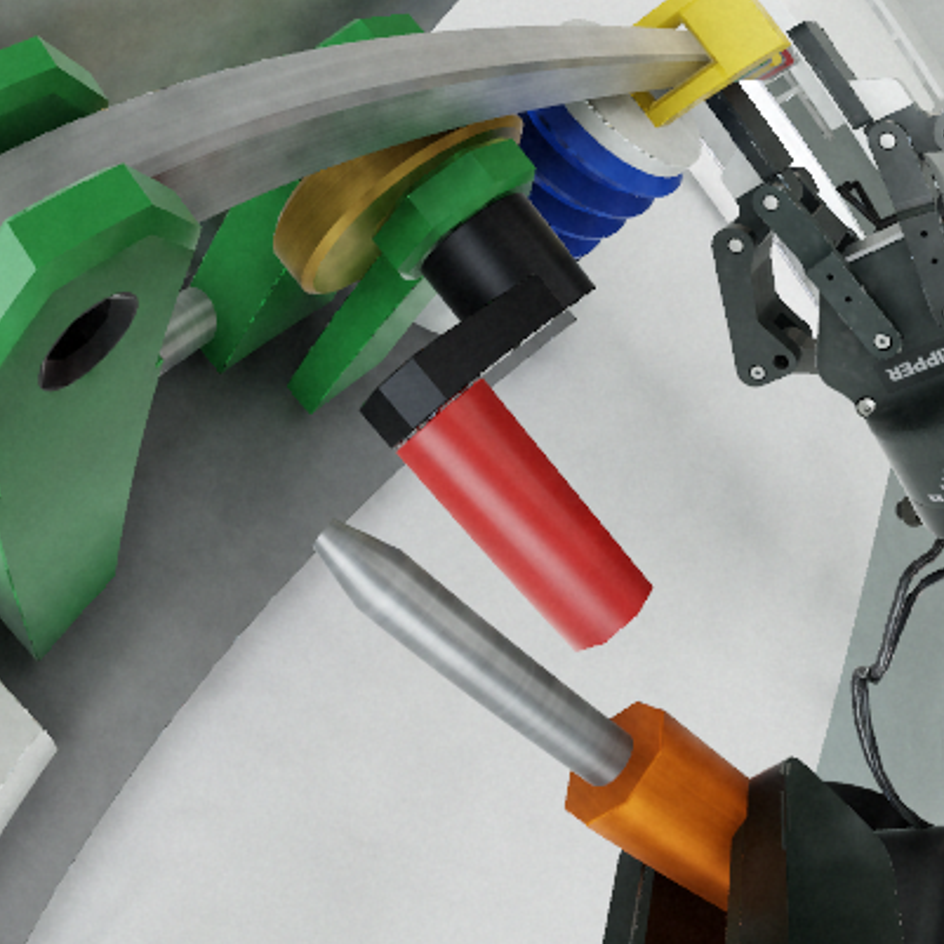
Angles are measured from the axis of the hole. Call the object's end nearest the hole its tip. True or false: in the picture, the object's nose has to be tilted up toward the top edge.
True

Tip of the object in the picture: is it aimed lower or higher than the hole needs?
lower

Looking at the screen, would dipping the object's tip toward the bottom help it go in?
No

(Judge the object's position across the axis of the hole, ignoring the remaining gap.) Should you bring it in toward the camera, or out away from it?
Out away from it

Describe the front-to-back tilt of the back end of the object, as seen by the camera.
Leaning toward the camera

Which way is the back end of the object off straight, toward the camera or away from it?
Toward the camera, by 2°.

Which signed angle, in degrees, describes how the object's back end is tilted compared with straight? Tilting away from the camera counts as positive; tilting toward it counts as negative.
-2°

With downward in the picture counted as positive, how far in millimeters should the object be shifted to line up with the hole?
+4.9 mm

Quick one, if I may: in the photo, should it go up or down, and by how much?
Down, 4.9 mm
